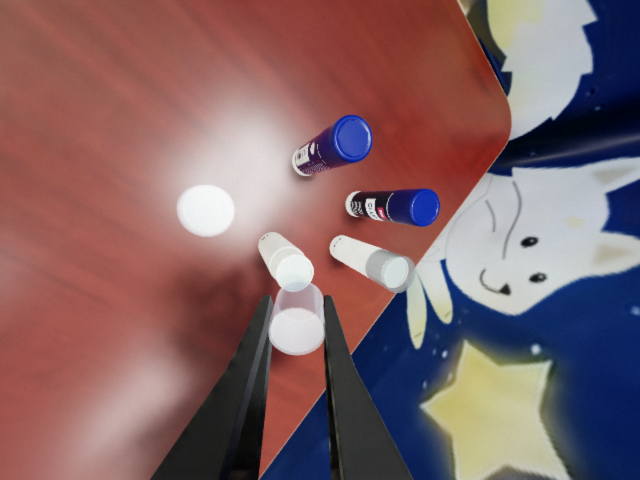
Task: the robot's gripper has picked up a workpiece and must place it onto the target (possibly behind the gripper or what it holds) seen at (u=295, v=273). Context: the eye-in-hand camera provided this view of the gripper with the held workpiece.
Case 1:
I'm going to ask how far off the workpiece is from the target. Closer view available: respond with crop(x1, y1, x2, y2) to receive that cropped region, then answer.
crop(220, 220, 360, 360)
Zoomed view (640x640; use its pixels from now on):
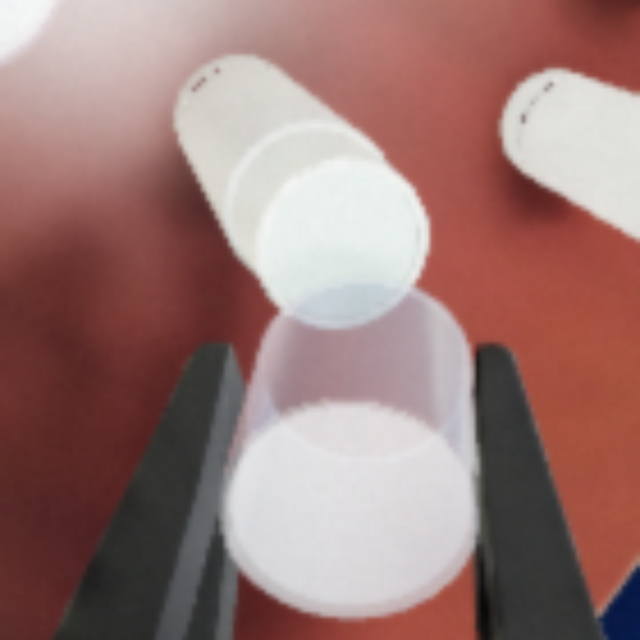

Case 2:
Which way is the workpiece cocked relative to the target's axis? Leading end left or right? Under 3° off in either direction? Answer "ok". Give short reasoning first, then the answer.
Leading end at (365, 373)
20 mm back along its center line: (354, 483)
If it were straight, that would be at (417, 454)
The difference has a component of 61.7 px left
At about 9.9 px/mm, that's 61.7 / 9.9 = 6.2 mm
Its rear end leans asin(6.2 / 20) = 18° that way, so its leading end points right
Answer: Right

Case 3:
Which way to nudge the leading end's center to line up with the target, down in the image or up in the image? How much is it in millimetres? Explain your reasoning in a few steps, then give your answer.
Leading end at (365, 373), target at (345, 245)
Gap along the axis ≈ 13.8 mm
Pushed straight on, it lands at (337, 329)
Its miss has a component of 83.2 px down in the image
Scale that way ≈ 7.52 px/mm
Offset = 83.2 / 7.52 = 11.1 mm
Answer: Up, 11.1 mm

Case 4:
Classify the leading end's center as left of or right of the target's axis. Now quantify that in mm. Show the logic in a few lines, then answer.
Leading end at (365, 373), target at (345, 245)
Gap along the axis ≈ 13.8 mm
Pushed straight on, it lands at (337, 329)
Its miss has a component of 9.6 px left
Scale that way ≈ 7.76 px/mm
Offset = 9.6 / 7.76 = 1.2 mm
Answer: Left, 1.2 mm

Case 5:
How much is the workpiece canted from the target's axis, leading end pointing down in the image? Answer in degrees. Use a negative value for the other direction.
-7
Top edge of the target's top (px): (343, 158)
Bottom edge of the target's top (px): (346, 330)
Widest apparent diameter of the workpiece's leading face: 217 px
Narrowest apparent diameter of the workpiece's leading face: 189 px
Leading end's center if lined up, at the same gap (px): (374, 280)
